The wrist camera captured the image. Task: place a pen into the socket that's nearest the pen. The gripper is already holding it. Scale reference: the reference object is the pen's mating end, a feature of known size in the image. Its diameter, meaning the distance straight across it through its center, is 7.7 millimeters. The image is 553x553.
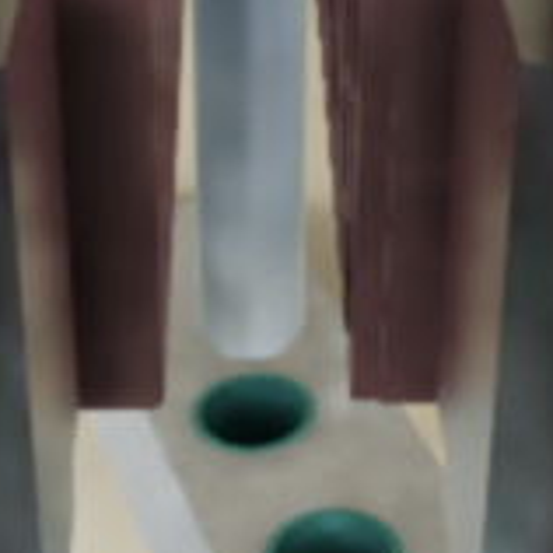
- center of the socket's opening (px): (253, 411)
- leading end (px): (251, 332)
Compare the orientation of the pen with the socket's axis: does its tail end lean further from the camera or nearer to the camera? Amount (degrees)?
nearer, 5 degrees
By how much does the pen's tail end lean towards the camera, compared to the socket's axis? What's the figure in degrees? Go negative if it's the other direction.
5
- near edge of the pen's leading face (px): (253, 367)
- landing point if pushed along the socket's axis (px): (260, 437)
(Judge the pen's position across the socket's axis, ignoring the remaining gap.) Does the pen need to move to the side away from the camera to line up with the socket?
Yes
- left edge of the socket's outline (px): (199, 416)
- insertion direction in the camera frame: [0.06, 0.86, 0.50]
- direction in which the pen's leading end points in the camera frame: [0.00, 0.82, 0.57]
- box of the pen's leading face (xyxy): [199, 298, 302, 367]
